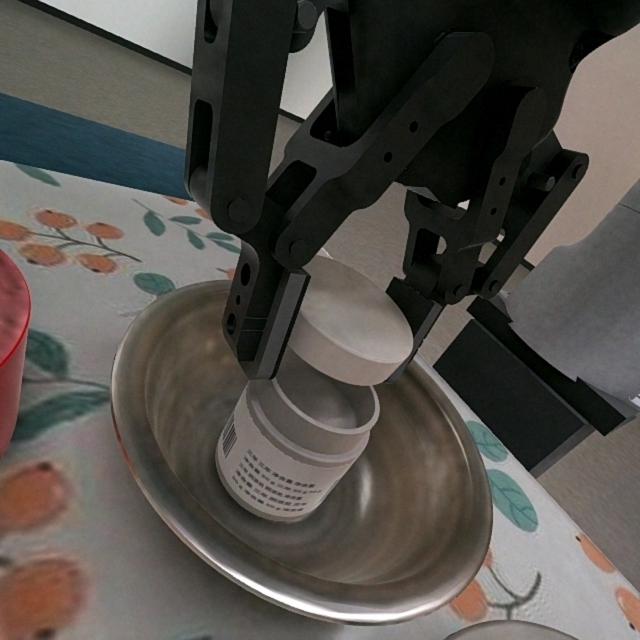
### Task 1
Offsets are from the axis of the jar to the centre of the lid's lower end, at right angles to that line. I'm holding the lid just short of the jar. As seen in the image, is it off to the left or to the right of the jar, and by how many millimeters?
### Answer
To the left, 8 mm
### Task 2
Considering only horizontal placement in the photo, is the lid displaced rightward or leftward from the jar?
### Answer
It's displaced leftward.
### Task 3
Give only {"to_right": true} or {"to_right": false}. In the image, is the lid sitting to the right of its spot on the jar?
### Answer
{"to_right": false}
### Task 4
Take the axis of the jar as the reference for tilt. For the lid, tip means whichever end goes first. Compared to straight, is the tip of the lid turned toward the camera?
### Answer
No
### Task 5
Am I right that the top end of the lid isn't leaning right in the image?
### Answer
No
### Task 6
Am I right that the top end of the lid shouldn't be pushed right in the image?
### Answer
Yes
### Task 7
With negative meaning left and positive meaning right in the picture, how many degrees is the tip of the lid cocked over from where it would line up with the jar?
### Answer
-5°
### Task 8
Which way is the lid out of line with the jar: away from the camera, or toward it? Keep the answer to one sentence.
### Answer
It is out of line away from the camera.
